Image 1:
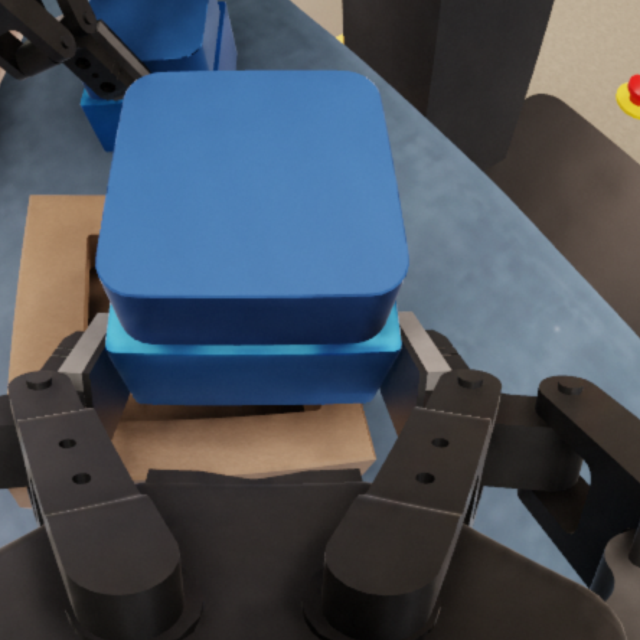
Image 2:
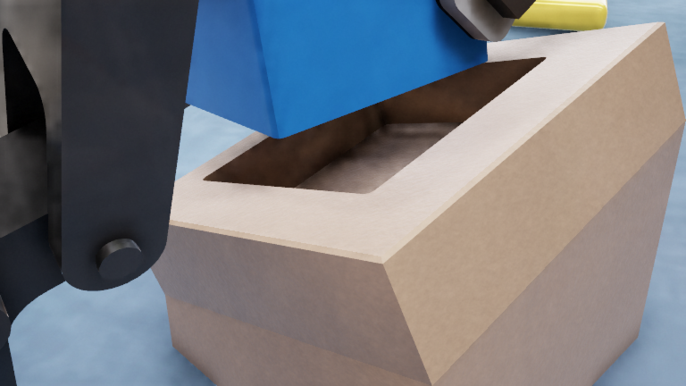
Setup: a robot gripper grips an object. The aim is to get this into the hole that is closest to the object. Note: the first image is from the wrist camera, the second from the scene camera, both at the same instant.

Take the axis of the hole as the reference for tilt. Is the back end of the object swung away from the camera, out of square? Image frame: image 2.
No

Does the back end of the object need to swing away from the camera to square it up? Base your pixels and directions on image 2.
Yes

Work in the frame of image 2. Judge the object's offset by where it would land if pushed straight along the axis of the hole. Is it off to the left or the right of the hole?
left

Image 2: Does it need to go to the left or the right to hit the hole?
right

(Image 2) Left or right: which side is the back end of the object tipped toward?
Right

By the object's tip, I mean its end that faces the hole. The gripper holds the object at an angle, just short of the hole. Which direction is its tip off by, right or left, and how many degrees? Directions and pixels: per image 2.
Left, 13 degrees

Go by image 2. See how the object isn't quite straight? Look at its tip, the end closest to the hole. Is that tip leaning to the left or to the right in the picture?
Left

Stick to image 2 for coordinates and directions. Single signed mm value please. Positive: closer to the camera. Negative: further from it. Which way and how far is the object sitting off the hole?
-14
